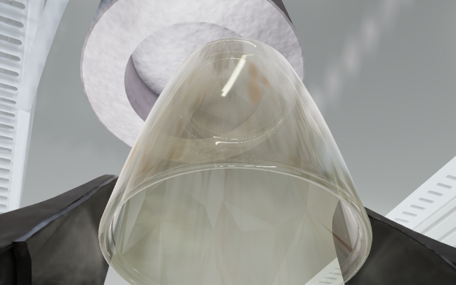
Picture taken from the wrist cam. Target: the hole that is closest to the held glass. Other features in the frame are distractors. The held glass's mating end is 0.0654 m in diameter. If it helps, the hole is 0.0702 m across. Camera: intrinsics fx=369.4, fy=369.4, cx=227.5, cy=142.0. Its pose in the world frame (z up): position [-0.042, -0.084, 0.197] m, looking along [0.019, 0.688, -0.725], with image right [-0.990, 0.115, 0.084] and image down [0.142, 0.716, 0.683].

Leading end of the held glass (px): (234, 93)
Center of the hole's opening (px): (196, 87)
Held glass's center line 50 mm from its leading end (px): (234, 179)
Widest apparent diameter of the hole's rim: 141 px
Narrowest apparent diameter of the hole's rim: 117 px
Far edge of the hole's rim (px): (203, 138)
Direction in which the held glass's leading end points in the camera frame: [0.01, -0.67, 0.74]
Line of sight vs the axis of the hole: 35 deg
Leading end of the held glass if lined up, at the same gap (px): (197, 117)
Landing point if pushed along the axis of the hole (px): (230, 65)
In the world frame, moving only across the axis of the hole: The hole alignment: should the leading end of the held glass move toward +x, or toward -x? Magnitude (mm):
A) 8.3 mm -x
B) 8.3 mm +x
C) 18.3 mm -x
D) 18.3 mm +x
D
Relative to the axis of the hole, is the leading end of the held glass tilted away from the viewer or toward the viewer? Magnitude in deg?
Away, 1 deg
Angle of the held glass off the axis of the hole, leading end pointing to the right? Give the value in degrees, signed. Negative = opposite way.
5
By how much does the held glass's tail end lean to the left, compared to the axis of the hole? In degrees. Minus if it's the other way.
5
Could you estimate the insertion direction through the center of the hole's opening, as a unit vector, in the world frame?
[0.00, 0.00, -1.00]
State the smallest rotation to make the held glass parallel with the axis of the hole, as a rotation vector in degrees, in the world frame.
[-2, -5, 0]
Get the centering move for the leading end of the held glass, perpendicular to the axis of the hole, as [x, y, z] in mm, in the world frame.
[18.3, 10.2, 0.0]
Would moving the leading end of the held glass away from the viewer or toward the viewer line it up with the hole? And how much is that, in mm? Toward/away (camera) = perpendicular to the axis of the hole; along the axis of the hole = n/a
Away, 11.3 mm
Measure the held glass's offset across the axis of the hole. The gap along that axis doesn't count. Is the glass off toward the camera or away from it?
toward
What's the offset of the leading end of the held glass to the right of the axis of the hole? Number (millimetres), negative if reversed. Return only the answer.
17.7
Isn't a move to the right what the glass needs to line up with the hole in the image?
No
